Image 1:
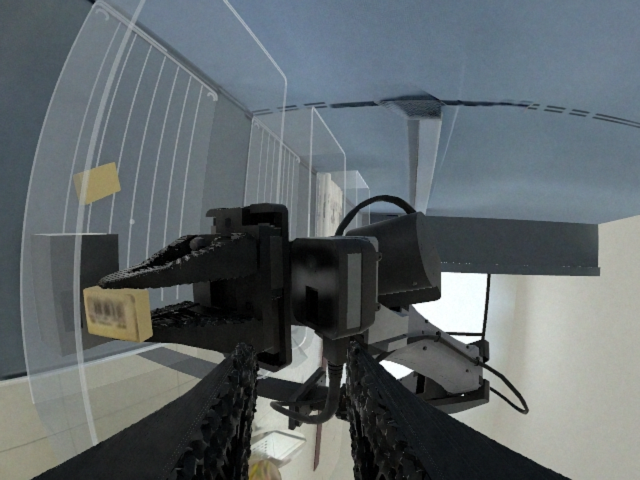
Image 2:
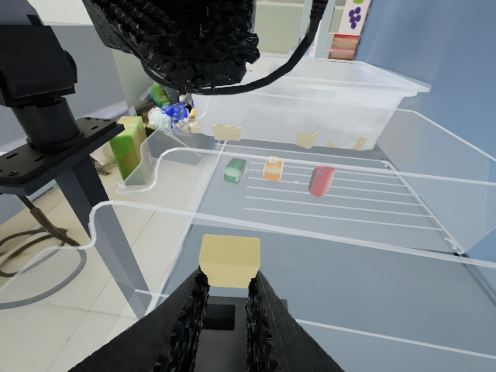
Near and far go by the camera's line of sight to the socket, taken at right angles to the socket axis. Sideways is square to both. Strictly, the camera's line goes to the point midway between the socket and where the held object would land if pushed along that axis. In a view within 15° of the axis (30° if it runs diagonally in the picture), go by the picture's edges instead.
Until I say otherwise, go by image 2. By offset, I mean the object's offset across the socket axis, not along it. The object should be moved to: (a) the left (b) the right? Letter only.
a
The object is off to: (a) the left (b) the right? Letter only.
b
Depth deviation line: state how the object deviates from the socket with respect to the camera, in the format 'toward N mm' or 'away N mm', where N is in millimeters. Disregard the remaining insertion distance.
away 3.0 mm
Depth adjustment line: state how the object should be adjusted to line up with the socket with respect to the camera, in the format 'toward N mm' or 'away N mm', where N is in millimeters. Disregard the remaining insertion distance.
toward 3.0 mm
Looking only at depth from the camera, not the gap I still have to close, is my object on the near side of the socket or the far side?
It's on the far side.
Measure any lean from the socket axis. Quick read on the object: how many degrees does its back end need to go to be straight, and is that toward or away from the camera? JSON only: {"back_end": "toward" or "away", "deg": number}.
{"back_end": "away", "deg": 15.4}
